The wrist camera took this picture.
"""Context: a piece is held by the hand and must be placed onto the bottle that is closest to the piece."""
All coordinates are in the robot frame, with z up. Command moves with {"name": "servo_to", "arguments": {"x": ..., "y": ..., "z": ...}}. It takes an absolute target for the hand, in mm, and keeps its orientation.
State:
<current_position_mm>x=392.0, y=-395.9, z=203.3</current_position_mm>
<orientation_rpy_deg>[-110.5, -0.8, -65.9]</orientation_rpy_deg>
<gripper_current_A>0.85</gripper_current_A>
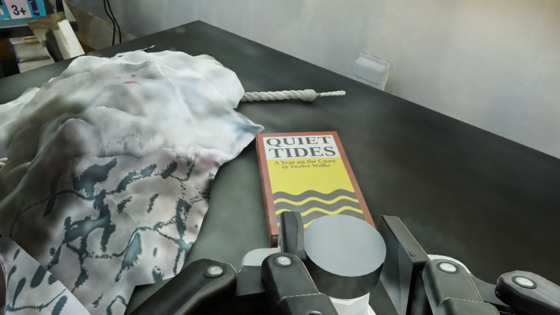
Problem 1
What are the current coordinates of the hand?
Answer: x=392.0, y=-395.9, z=203.3
